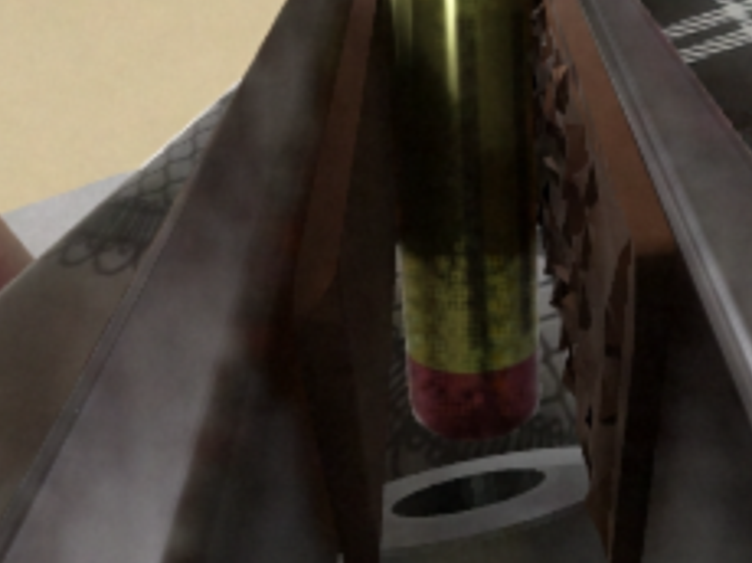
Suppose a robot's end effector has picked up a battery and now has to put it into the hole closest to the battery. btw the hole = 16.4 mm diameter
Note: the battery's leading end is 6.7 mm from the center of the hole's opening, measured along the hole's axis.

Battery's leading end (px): x=476, y=421
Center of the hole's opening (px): x=468, y=491
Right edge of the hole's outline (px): x=545, y=474
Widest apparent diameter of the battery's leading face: 113 px
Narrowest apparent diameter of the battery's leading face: 61 px
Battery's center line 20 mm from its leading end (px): x=467, y=241
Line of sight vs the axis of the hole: 78 degrees
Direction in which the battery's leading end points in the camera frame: [0.04, 0.97, 0.25]
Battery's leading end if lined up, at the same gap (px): x=455, y=425
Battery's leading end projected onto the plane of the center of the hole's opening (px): x=489, y=487

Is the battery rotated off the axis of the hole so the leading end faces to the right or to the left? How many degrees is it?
Left, 8 degrees

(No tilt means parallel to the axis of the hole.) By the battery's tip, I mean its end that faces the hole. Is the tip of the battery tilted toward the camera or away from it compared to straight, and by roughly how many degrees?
Away from the camera, 24°

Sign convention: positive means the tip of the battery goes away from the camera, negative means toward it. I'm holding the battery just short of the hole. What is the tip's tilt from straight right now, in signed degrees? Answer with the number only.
24

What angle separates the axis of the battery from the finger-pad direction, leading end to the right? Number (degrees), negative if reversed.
0

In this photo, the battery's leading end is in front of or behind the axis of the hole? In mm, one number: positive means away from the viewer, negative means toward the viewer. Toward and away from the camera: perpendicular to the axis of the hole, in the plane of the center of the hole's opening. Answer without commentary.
0
